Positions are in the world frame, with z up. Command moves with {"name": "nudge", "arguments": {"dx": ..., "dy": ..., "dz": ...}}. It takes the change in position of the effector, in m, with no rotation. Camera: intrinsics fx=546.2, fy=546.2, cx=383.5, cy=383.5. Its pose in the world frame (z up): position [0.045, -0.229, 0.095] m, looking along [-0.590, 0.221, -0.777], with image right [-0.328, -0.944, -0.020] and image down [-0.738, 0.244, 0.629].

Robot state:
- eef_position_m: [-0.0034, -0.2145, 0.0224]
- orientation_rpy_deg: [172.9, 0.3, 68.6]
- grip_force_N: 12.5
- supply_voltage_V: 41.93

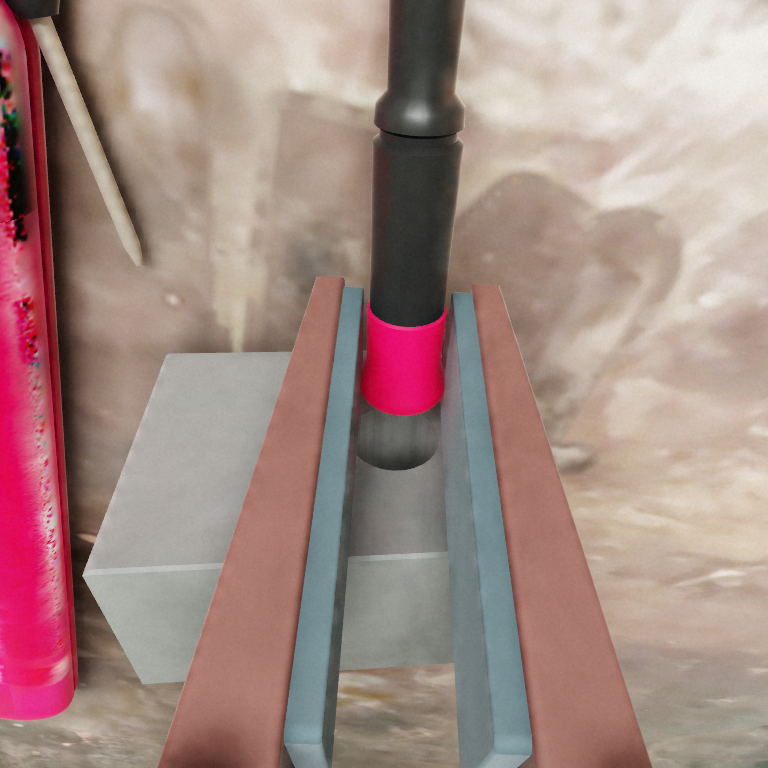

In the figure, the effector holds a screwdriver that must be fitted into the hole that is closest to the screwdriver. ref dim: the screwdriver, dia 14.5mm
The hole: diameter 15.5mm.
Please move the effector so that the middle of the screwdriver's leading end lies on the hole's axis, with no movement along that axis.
{"name": "nudge", "arguments": {"dx": 0.0003, "dy": 0.0007, "dz": 0.0020}}
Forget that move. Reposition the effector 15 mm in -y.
{"name": "nudge", "arguments": {"dx": 0.0000, "dy": -0.0150, "dz": 0.0000}}
